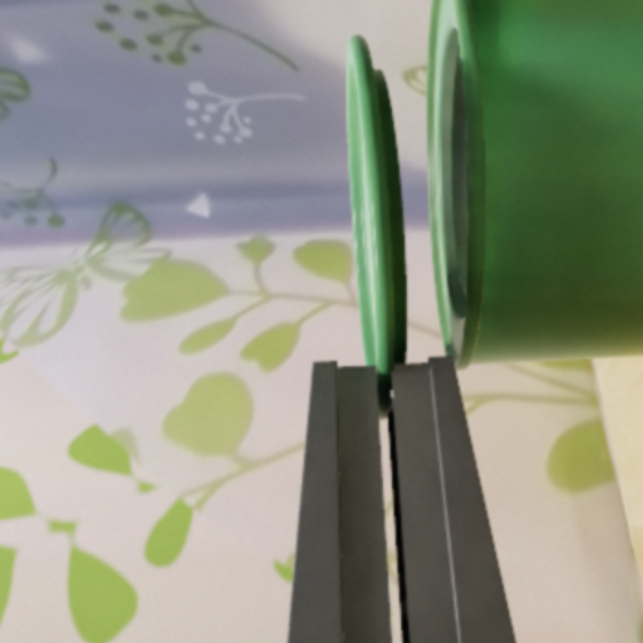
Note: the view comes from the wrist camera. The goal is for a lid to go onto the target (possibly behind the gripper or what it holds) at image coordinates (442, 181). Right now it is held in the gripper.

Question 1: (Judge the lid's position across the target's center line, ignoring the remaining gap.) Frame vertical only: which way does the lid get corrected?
Toward the top
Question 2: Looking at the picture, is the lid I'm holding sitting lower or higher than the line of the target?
lower
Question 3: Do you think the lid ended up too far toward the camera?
Yes
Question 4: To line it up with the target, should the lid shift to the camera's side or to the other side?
the other side
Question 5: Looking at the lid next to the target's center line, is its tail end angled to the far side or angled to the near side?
near side
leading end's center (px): [386, 235]
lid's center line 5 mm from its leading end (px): [365, 236]
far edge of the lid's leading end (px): [374, 230]
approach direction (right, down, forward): [1.00, -0.05, -0.01]
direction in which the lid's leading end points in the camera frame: [0.99, -0.08, 0.08]
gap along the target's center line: 16 mm
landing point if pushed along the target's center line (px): [452, 231]
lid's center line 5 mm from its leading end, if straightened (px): [365, 236]
